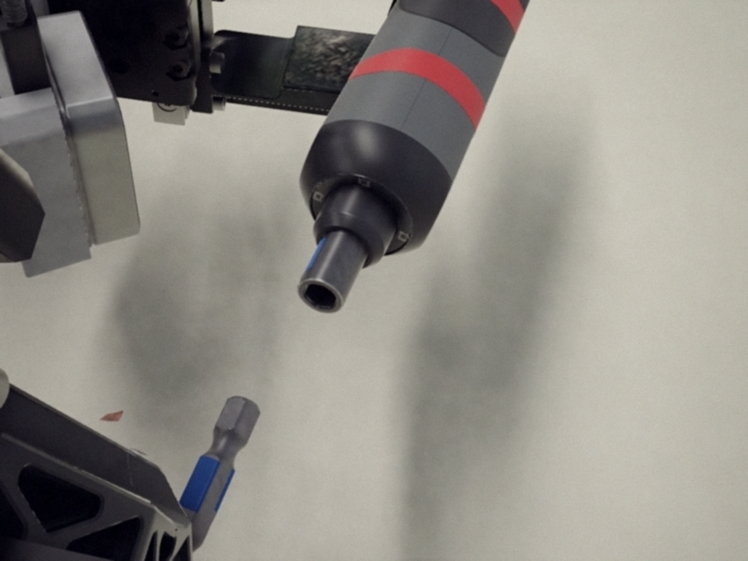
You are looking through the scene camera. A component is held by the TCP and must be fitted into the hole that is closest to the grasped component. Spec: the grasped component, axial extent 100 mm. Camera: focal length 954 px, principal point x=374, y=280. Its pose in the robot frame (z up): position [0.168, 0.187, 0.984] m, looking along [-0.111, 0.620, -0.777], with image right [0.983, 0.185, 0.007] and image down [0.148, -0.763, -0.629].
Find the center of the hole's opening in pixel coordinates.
x=320, y=297

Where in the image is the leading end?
x=245, y=404

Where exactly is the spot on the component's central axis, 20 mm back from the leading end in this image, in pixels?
x=199, y=504

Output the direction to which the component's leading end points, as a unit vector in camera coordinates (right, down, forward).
[0.30, -0.76, 0.58]

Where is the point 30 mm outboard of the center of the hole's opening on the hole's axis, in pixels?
x=261, y=414

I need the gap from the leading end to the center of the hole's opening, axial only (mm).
32.5 mm

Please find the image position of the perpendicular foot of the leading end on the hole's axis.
x=255, y=425

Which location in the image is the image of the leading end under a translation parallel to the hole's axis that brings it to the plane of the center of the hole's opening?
x=311, y=275

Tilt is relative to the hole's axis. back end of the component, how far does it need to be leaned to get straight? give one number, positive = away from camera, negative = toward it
-3°

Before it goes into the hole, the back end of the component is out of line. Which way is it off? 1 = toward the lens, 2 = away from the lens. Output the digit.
2

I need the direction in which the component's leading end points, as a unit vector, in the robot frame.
[0.12, 0.99, 0.03]

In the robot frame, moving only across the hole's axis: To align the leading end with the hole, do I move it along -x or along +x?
+x

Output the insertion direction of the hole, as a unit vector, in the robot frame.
[0.14, 0.99, -0.04]

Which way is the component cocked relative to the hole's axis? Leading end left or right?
left

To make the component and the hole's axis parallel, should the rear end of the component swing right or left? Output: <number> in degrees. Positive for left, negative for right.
3

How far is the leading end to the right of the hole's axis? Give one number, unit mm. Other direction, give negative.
-3.4

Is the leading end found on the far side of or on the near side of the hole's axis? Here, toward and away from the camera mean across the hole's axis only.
near side

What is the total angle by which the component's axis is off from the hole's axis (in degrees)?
4°
